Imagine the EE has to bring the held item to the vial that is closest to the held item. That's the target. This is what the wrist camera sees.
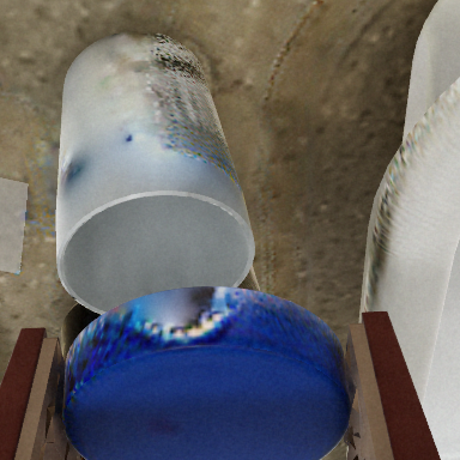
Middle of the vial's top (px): (157, 262)
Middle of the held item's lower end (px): (204, 370)
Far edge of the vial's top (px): (166, 322)
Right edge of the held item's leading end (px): (344, 362)
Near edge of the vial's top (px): (145, 192)
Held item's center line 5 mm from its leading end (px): (205, 400)
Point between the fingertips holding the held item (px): (207, 386)
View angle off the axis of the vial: 50°
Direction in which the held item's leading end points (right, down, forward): [-0.01, -0.74, 0.67]
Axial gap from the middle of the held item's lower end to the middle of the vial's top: 34 mm
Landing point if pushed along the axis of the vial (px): (178, 201)
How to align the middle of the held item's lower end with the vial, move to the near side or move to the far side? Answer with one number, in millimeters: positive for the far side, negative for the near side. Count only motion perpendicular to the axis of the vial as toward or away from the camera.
15
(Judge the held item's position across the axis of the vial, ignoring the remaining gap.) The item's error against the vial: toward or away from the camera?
Toward
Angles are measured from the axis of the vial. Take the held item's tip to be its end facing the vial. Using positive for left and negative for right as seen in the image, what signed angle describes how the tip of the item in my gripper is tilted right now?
-6°
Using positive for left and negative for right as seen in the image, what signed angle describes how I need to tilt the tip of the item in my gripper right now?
6°
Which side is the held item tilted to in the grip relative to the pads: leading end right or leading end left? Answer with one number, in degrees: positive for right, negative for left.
-1
